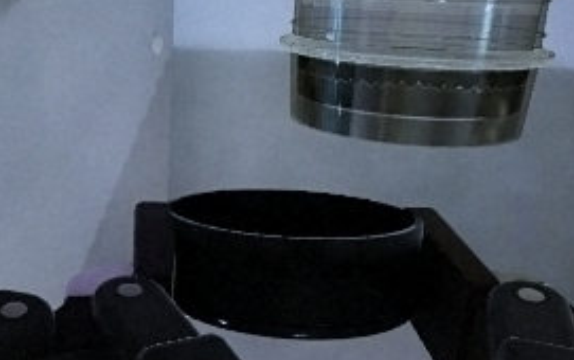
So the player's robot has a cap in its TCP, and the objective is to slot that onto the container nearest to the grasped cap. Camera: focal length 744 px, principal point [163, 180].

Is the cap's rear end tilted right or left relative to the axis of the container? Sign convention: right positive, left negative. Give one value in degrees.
2

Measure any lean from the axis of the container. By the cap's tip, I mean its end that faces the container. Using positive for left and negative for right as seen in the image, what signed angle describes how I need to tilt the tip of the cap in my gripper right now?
-2°

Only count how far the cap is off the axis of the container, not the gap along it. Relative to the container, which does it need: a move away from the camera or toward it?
away

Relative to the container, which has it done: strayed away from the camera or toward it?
toward

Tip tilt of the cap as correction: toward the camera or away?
As correction, the tip should be tilted 7° toward the camera.

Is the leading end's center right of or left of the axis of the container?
Left

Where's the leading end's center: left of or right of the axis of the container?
Left
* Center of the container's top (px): [401, 122]
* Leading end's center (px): [289, 209]
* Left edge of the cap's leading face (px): [166, 201]
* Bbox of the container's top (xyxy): [289, 102, 521, 148]
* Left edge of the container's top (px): [289, 113]
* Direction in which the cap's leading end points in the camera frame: [0.02, -0.99, -0.16]
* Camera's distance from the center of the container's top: 17.3 cm
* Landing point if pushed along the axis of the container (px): [296, 128]
